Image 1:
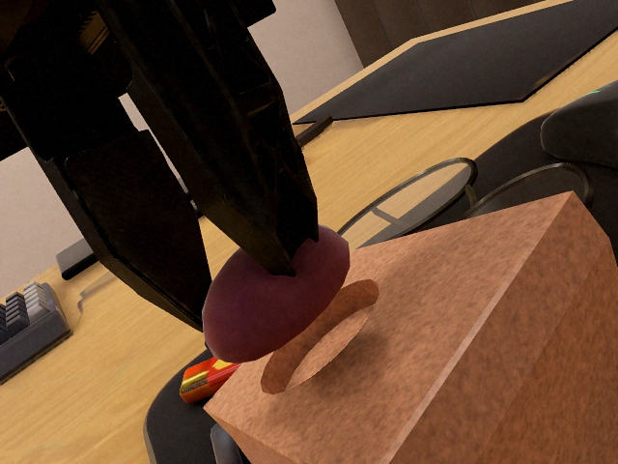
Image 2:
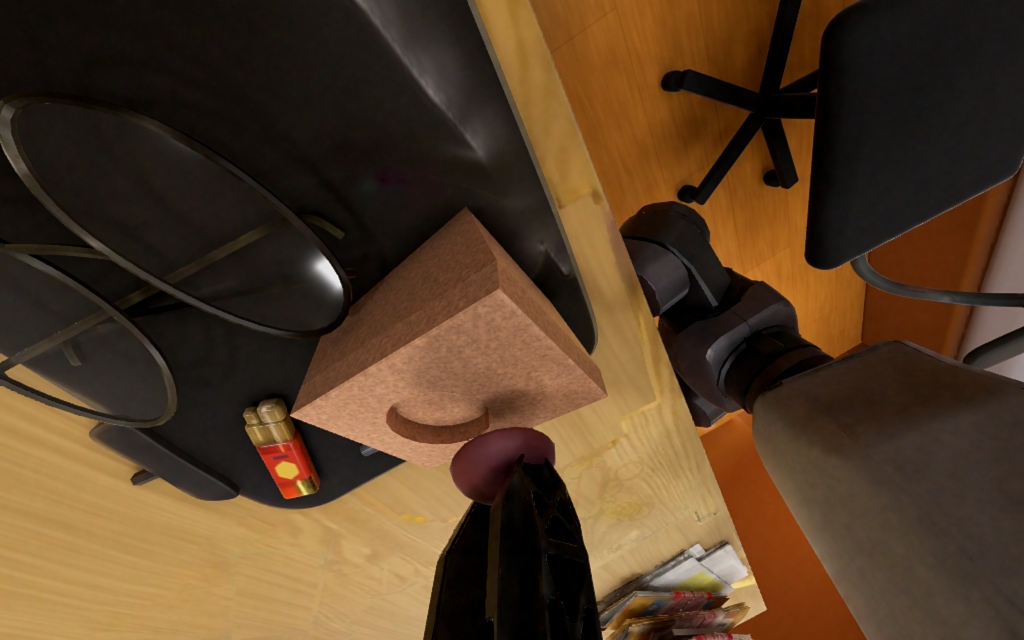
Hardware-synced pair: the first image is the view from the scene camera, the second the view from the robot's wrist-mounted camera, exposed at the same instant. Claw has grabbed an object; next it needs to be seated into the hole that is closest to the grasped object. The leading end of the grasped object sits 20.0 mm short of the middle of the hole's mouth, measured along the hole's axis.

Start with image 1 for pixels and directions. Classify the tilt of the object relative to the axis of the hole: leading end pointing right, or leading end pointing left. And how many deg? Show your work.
Leading end at (285, 301)
10 mm back along its center line: (258, 270)
If it were straight, that would be at (256, 270)
The difference has a component of 1.3 px right
At about 4.42 px/mm, that's 1.3 / 4.42 = 0.3 mm
Its tail end leans asin(0.3 / 10) = 2° that way, so its leading end points left
Final answer: Left, 2°

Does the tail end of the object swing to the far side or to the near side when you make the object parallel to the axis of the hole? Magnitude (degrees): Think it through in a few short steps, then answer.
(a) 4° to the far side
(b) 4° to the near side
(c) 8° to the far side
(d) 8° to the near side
If it were straight, the object would be seen about 76° from end-on
It's seen about 68° from end-on
Its tail end leans 76 - 68 = 8° to the near side, so its leading end points to the far side
Final answer: c

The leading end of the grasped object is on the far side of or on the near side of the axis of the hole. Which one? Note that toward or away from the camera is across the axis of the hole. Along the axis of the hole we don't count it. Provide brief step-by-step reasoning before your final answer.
Image 1: leading end at (285, 301), hole at (318, 333)
Image 2: leading end at (502, 454), hole at (440, 420)
Let g be the gap along the axis, d the offset away from image 1's camera, and s the offset to the right in image 1
s ≈ -0.7 mm
In image 1 it looks 10.5 mm out along the axis: 0.95 g + 0.32 d = 10.5
In image 2 it looks 23.9 mm across the axis (right is positive): -0.89 d - 0.47 s = 23.9
Solving: g = 20.0 mm, d = -26.5 mm
Final answer: Near side

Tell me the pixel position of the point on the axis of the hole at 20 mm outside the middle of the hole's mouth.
(272, 283)

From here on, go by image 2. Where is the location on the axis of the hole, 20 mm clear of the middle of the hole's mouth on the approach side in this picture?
(436, 467)

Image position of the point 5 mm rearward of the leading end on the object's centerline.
(504, 467)

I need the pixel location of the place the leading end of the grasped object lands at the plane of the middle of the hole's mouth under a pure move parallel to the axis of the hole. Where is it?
(499, 407)

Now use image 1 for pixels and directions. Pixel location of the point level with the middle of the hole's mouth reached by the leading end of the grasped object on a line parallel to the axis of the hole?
(340, 361)
